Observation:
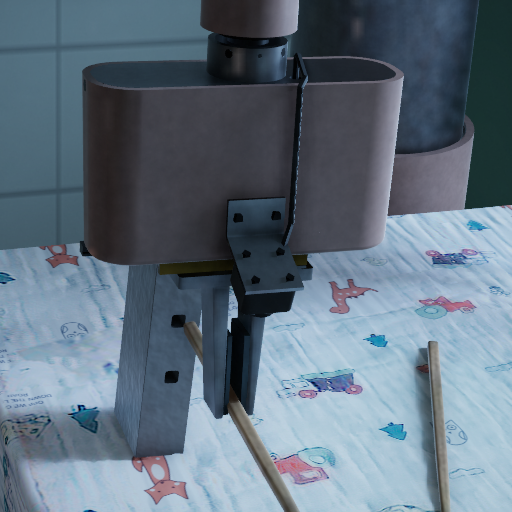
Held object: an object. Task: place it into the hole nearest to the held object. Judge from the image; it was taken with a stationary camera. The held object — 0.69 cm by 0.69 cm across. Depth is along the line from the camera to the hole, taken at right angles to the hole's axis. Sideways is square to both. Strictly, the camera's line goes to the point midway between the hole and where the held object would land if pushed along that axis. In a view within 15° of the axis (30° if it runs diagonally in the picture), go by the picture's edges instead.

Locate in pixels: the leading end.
[188, 325]
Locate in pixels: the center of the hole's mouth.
[178, 321]
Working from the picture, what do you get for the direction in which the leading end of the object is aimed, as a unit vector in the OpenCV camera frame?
[-0.30, -0.43, 0.85]
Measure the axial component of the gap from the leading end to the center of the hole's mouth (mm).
10.4 mm
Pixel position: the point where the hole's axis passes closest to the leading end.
[183, 330]
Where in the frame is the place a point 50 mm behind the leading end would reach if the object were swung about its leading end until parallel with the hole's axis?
[216, 371]
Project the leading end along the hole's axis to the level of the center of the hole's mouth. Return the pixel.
[183, 316]
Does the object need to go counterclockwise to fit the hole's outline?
No
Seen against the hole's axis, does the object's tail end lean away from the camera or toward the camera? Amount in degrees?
Toward, 1°
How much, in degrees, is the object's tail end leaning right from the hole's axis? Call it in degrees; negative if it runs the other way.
-1
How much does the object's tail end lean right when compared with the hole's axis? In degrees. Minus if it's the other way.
-1
